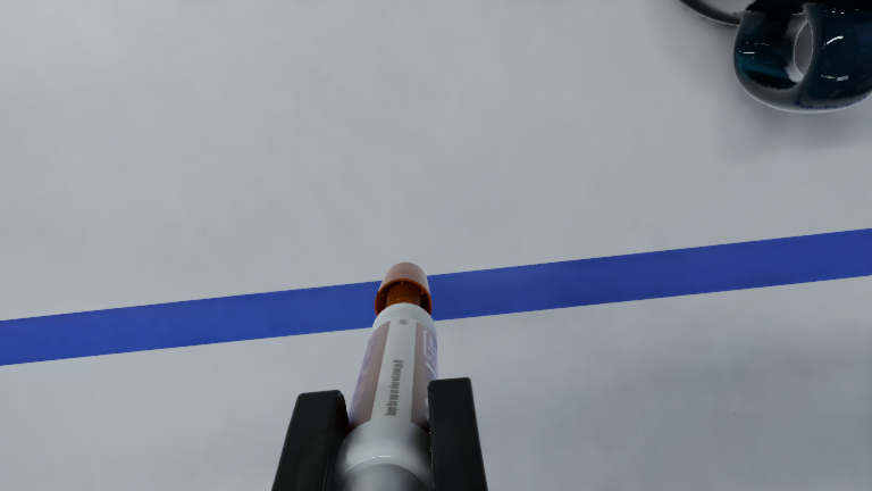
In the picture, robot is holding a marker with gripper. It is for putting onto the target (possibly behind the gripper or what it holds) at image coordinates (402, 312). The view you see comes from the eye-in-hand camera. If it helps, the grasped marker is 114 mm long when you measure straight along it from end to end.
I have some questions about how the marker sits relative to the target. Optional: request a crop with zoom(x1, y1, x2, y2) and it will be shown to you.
zoom(300, 260, 520, 480)
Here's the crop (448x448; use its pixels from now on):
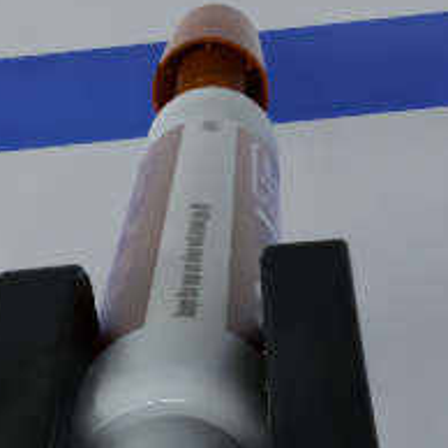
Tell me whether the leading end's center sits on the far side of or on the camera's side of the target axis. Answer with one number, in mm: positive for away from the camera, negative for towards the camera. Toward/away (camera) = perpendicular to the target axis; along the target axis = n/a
-3.8
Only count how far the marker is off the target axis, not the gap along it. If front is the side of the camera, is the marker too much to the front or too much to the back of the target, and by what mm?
Too much to the front, 3.8 mm.
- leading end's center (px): [212, 150]
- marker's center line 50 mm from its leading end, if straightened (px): [189, 350]
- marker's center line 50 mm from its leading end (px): [197, 284]
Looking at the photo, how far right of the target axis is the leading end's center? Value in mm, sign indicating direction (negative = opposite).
1.2
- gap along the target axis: 25.2 mm
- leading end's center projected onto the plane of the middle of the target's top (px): [219, 84]
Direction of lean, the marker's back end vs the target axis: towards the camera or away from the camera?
towards
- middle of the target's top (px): [209, 106]
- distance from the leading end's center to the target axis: 3.9 mm
